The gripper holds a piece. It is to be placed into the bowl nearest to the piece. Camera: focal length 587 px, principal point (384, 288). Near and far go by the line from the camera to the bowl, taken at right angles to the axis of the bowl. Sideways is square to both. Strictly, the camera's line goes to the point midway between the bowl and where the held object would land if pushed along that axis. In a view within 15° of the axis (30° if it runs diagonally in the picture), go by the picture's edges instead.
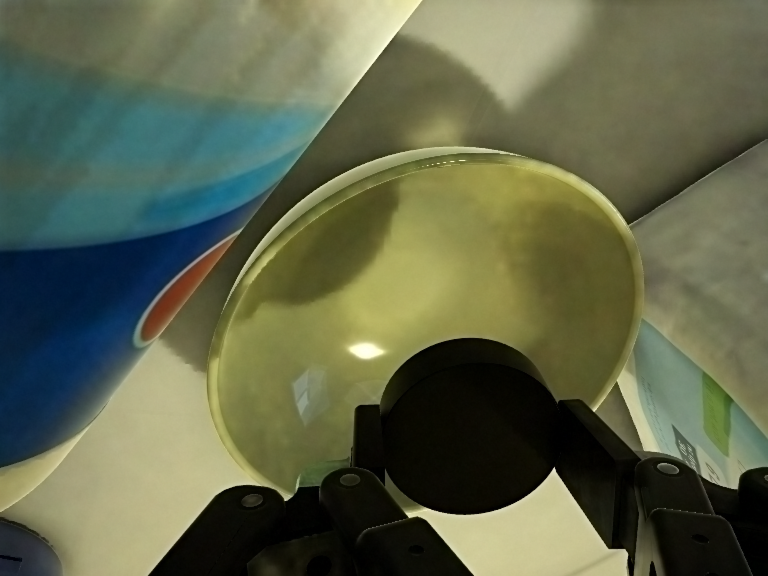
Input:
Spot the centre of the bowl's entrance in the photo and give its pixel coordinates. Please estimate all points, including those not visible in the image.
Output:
(440, 370)

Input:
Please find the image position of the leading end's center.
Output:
(463, 413)

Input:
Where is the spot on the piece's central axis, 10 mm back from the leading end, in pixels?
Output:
(470, 434)

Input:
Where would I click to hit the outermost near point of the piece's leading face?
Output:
(432, 344)

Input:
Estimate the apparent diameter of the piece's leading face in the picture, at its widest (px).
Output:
171

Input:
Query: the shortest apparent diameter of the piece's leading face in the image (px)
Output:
141

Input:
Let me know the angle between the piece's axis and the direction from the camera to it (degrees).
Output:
36

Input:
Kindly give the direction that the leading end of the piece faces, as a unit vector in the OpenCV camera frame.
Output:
[-0.04, -0.39, 0.92]

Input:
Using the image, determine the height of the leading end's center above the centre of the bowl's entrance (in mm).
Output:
20

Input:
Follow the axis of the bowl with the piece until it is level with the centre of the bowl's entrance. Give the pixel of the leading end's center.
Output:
(441, 367)

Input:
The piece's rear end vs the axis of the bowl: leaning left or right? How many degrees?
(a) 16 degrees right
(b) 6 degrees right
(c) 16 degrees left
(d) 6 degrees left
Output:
d

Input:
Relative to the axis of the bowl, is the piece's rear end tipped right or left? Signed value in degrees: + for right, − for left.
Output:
-6

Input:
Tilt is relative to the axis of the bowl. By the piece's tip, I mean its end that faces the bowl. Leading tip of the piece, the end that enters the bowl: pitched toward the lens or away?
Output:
Away
